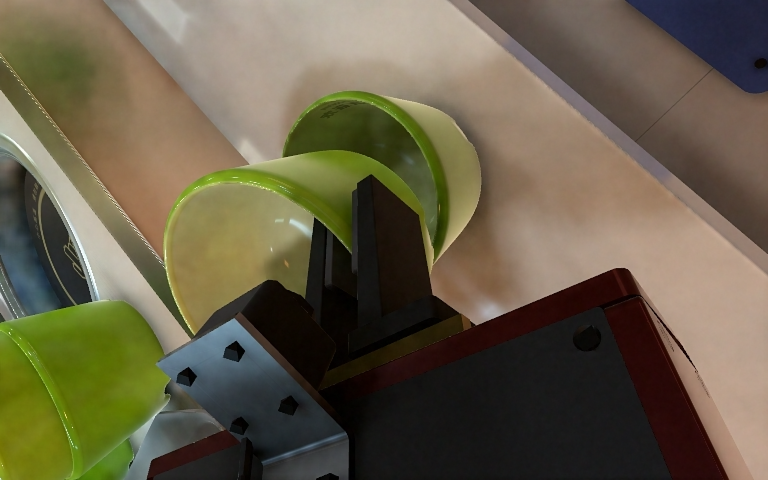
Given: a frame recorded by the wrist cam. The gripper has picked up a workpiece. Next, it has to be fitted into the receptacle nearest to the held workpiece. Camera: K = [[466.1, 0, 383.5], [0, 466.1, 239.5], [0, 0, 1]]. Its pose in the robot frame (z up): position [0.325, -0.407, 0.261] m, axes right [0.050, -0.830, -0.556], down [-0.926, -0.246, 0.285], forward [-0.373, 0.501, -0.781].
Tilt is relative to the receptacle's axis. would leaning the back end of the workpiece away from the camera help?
yes

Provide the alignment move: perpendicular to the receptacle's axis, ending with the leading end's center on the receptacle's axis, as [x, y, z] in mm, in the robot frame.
[14.3, 10.4, 0.0]

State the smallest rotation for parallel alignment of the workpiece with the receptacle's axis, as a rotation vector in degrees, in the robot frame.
[-9, 6, 0]

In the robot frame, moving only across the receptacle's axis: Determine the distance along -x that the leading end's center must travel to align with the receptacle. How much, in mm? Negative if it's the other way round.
-14.3

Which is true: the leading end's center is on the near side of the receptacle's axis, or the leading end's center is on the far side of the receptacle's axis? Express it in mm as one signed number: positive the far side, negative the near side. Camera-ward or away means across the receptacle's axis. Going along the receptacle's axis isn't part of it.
-1.8

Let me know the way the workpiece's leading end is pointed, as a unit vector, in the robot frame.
[0.11, 0.16, -0.98]

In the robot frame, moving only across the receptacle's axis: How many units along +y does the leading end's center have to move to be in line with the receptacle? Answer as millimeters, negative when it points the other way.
+10.4

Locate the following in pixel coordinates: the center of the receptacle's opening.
(351, 200)

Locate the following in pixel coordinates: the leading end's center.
(350, 236)

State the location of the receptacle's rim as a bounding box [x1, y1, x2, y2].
[281, 100, 436, 289]

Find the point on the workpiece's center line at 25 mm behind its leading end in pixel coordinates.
(325, 258)

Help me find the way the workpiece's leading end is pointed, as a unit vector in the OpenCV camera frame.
[0.42, -0.42, 0.81]

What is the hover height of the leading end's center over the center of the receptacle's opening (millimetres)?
13.1

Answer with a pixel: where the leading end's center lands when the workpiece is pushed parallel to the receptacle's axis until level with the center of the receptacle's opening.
(365, 229)

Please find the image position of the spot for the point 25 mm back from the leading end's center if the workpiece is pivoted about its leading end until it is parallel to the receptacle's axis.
(318, 251)
